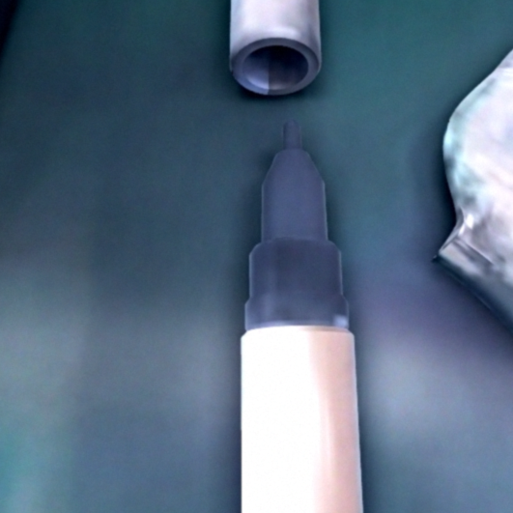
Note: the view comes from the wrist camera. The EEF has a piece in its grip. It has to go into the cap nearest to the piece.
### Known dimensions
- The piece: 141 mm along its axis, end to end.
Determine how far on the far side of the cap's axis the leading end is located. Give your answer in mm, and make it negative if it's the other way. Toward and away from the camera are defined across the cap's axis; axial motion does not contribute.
-2.2

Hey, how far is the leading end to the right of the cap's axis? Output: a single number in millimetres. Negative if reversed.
2.5

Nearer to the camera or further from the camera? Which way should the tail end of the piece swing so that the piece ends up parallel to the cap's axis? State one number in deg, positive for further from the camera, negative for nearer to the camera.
1

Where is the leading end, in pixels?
[291, 119]

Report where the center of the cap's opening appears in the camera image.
[275, 69]

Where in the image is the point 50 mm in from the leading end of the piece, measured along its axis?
[300, 447]

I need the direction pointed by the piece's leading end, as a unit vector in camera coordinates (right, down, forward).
[-0.01, -0.98, 0.20]

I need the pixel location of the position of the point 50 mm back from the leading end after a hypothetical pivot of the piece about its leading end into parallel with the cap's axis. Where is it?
[297, 447]

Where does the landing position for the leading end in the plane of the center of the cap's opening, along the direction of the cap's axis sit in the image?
[290, 59]

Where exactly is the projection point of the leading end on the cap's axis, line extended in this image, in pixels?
[276, 126]
